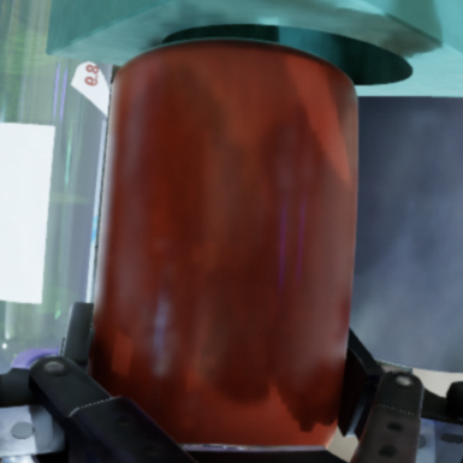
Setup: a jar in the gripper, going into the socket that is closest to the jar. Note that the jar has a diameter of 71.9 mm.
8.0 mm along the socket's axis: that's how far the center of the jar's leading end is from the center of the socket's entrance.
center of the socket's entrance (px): (287, 59)
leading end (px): (235, 82)
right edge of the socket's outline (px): (408, 78)
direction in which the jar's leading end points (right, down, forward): [0.08, -1.00, 0.02]
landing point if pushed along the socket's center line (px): (237, 56)
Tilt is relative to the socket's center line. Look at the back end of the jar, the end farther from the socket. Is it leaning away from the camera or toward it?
Toward it
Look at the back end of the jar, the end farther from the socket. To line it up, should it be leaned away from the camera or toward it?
Away
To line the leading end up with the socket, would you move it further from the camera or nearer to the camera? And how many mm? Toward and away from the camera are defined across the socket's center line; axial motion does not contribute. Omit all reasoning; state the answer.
nearer, 4.0 mm
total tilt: 12°
